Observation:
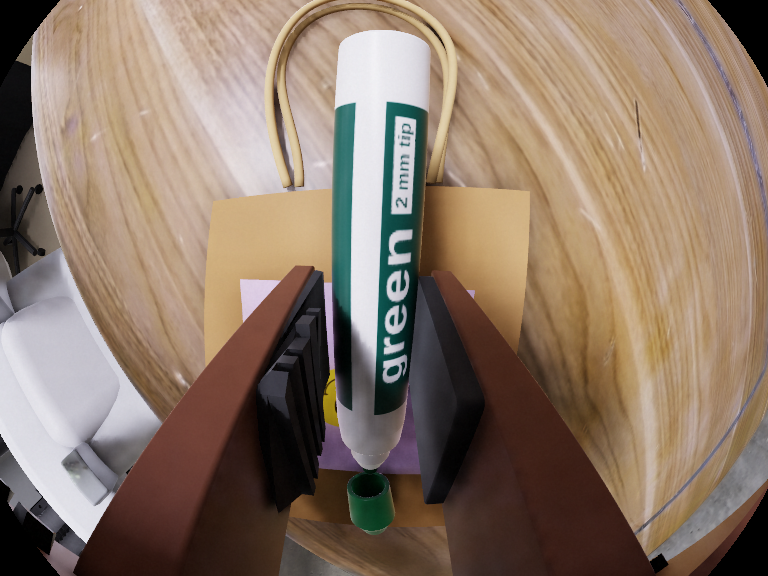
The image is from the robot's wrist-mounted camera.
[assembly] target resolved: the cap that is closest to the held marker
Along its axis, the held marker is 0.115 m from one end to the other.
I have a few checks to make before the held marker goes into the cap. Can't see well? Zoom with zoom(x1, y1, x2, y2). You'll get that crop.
zoom(310, 380, 500, 570)
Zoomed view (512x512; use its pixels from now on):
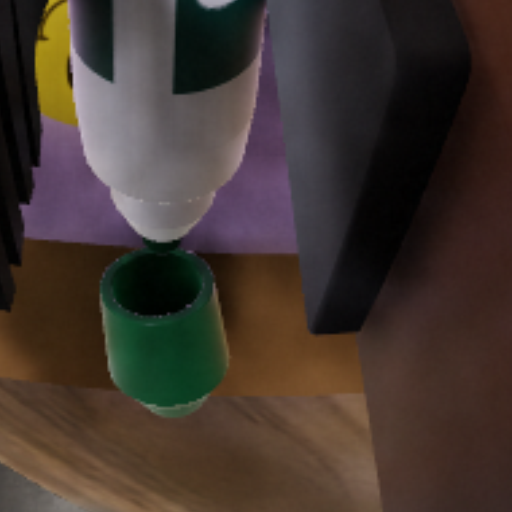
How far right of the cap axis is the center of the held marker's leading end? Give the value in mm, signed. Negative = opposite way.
1.2
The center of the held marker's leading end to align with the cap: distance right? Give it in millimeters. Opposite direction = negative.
-1.2
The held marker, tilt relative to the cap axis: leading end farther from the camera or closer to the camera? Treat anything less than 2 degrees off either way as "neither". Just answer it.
Farther
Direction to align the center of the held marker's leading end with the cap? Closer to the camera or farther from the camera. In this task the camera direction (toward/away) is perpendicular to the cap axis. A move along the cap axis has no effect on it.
Farther
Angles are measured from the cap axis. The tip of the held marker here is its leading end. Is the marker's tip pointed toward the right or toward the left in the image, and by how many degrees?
Toward the left, 5°
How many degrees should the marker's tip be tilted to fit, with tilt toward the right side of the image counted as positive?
5°
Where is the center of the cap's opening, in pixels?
(156, 282)
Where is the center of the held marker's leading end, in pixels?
(161, 250)
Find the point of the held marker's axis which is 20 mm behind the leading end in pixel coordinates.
(163, 149)
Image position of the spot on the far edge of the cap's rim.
(152, 252)
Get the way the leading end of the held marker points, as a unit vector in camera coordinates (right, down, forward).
[-0.04, 0.94, 0.35]
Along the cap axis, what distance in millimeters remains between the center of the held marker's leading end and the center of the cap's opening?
12.2 mm
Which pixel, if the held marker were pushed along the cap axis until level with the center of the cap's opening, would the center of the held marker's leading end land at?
(170, 311)
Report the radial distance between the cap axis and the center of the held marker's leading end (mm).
5.9
